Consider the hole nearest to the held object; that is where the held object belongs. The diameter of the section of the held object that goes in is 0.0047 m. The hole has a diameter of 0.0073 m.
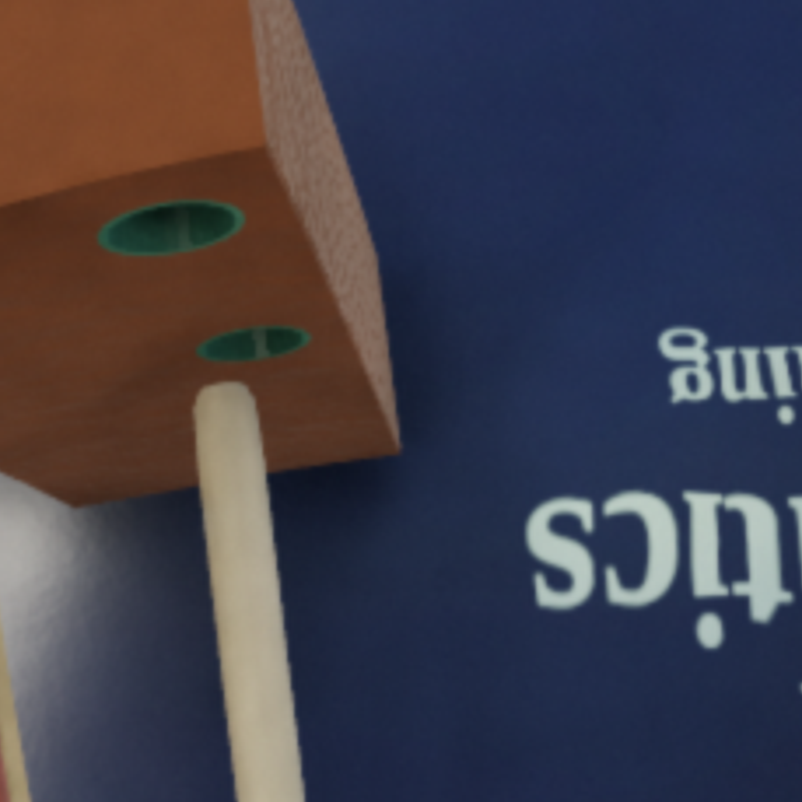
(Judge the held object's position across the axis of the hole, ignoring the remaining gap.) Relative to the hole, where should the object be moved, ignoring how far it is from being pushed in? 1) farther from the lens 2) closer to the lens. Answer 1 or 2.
1
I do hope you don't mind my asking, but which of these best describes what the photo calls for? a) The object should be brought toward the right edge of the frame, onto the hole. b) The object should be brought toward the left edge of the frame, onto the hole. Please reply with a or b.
a
